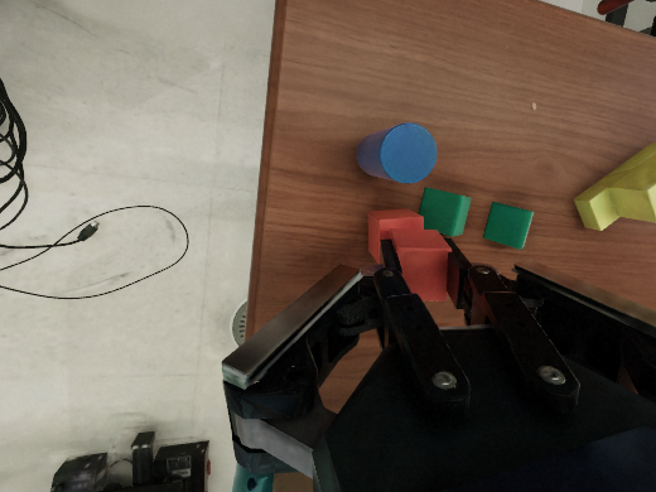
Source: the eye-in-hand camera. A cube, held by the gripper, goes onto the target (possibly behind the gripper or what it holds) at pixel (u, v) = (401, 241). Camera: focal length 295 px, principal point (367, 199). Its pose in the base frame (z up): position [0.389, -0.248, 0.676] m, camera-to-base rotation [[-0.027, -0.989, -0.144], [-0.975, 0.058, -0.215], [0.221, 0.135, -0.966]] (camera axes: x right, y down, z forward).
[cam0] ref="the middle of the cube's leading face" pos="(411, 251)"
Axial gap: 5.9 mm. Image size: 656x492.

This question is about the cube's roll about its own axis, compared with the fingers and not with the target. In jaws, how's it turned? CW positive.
+4°

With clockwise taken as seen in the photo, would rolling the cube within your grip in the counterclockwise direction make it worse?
No

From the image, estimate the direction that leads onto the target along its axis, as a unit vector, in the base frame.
[0.00, 0.00, -1.00]

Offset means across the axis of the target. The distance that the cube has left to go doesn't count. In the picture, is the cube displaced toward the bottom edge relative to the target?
Yes

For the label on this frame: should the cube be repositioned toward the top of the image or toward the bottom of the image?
Top

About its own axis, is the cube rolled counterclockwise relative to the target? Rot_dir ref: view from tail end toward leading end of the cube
no

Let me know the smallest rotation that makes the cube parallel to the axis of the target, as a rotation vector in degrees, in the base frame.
[11, 5, 0]

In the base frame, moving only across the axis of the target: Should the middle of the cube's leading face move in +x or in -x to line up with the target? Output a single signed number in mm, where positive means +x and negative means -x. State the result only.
5.3

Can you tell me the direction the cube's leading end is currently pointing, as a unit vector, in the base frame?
[0.08, -0.20, -0.98]

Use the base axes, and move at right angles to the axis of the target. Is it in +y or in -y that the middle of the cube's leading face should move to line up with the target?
+y

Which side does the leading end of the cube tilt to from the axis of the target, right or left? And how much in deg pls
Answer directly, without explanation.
right, 11°

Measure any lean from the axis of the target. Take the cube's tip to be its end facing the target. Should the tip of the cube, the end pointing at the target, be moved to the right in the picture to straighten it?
No

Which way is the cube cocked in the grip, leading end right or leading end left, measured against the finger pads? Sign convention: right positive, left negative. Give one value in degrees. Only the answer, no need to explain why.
0

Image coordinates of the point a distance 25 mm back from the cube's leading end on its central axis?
(419, 270)

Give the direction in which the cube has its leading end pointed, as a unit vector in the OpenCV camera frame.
[-0.03, -0.23, 0.97]

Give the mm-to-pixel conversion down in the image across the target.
1.6

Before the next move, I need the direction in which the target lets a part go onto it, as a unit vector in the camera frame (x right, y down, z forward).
[-0.22, -0.13, 0.97]

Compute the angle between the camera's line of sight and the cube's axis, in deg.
25°

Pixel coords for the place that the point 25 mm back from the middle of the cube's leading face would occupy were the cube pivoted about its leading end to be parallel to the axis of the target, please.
(428, 266)

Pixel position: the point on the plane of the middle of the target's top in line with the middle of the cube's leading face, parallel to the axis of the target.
(407, 248)
